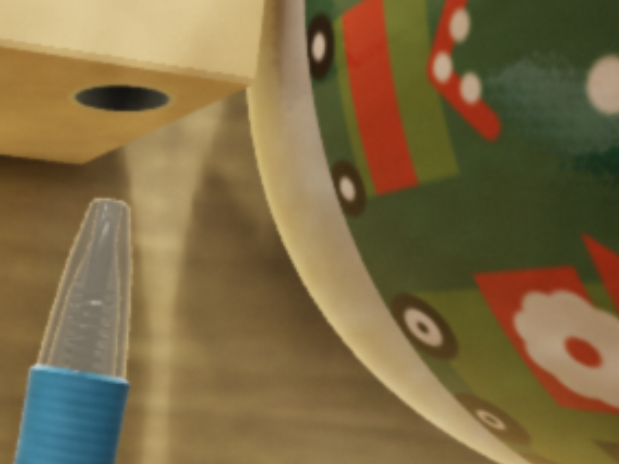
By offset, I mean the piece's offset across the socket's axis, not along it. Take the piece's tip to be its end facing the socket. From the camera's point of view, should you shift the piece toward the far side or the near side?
The far side

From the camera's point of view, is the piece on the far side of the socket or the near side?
The near side

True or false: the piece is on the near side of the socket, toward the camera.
True

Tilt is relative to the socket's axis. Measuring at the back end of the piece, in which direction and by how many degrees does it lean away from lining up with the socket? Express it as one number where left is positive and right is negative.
+5°

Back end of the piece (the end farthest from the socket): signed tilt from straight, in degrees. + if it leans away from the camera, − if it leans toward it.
-3°

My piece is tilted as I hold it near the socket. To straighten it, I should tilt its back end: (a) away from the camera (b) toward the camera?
a

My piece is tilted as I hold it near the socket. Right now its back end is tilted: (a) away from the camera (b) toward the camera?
b
